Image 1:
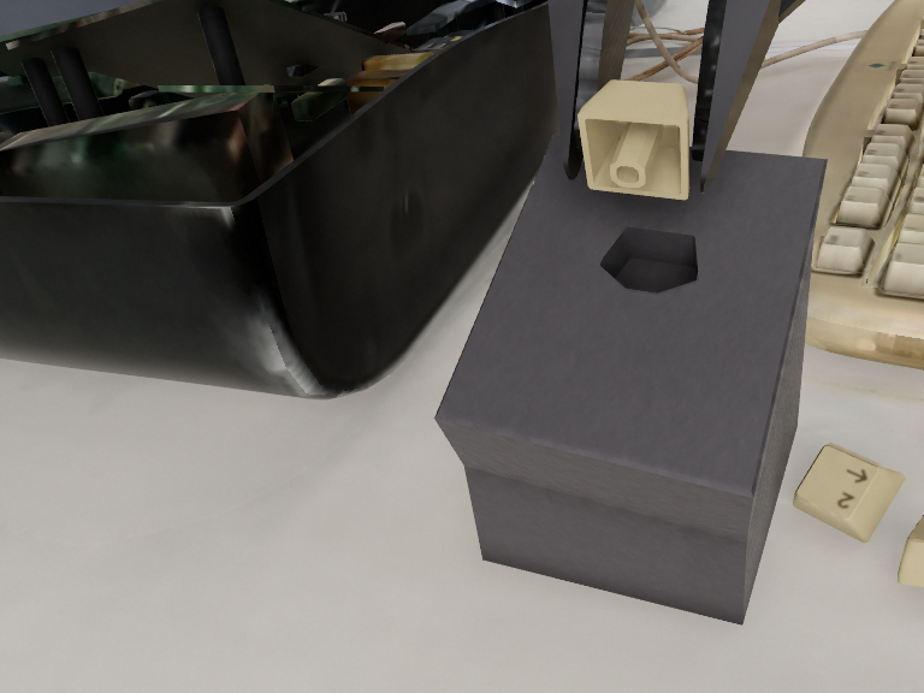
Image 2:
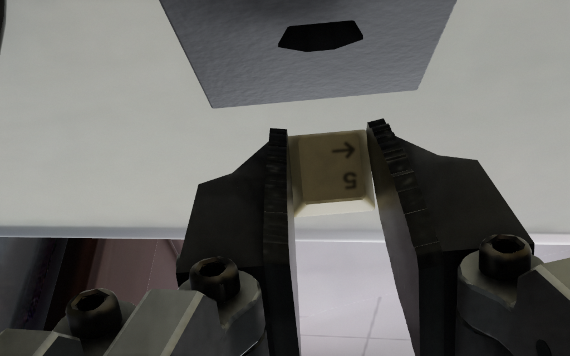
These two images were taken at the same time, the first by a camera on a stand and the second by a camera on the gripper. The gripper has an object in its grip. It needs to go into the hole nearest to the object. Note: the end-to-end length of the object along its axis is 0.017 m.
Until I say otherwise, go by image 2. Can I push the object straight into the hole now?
Not yet. Tilt the object's back end 3° to the far side, pivoting on its leading end. Move the object 1 mm right and 1 mm to the far side. Then push it straight in.
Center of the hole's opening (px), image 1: [650, 260]
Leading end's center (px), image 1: [640, 184]
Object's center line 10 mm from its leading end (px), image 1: [637, 139]
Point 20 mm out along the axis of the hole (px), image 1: [644, 189]
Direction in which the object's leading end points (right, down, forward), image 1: [0.23, 0.56, 0.80]
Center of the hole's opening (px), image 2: [320, 37]
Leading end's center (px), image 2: [325, 130]
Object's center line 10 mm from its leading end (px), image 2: [330, 177]
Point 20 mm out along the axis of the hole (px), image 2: [329, 128]
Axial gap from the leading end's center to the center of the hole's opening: 21 mm
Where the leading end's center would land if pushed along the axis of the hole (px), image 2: [316, 36]
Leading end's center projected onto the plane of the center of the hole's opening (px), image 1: [647, 257]
